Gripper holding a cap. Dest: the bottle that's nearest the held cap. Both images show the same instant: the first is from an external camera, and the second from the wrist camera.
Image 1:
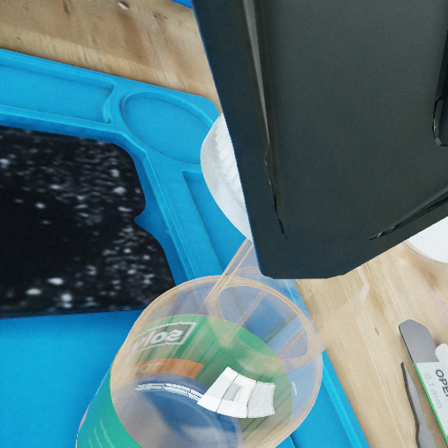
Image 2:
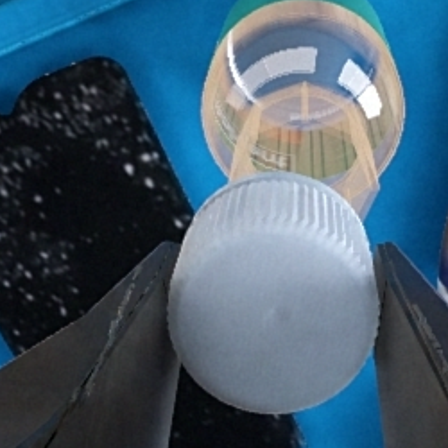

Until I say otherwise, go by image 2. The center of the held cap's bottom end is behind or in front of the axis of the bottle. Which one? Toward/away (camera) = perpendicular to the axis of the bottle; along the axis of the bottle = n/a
behind
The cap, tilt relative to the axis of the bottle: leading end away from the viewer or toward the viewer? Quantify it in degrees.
away, 6°
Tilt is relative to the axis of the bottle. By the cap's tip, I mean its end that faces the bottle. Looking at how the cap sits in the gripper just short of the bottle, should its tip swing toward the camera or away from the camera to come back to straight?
Its tip should swing 6° toward the camera.
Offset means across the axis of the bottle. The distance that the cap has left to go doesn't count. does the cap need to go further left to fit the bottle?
no
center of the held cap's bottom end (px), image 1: [289, 198]
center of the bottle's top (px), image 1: [312, 266]
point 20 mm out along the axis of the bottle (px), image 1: [367, 199]
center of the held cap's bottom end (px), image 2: [276, 260]
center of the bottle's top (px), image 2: [303, 187]
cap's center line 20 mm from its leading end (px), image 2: [272, 312]
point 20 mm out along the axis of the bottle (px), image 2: [304, 239]
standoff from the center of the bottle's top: 10 mm
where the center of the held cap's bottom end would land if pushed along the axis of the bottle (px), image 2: [277, 234]
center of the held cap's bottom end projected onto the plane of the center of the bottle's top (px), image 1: [266, 232]
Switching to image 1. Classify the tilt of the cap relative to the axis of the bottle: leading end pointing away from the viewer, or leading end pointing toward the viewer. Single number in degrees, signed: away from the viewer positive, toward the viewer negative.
-3
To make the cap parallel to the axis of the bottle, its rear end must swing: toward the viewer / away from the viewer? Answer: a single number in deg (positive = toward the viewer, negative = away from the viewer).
3
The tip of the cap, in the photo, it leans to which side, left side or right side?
left
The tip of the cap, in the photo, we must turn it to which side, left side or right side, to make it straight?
right
